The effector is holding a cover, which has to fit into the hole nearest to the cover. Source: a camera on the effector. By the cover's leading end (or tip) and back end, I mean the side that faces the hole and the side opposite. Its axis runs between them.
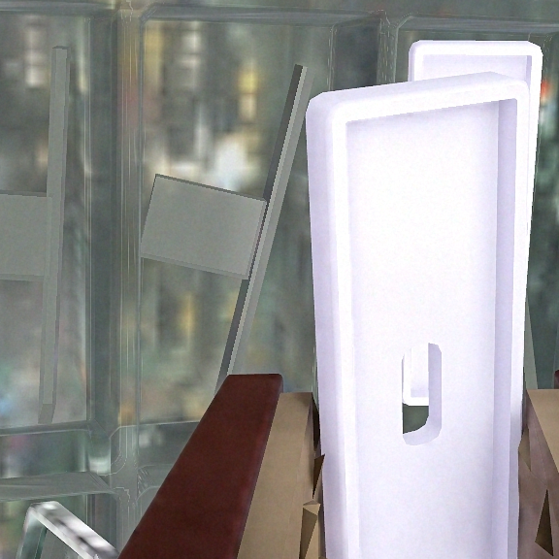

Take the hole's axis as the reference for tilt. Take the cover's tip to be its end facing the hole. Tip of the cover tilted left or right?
Left
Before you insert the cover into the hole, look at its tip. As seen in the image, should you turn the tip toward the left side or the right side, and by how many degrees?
The right side, 5 degrees
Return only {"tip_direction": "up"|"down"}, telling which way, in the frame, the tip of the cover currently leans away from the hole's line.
{"tip_direction": "up"}
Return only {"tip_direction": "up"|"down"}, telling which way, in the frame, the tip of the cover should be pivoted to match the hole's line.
{"tip_direction": "down"}
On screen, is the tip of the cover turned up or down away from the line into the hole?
up
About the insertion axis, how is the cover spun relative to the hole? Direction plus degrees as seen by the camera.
CCW 7°
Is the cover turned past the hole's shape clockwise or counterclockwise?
counterclockwise
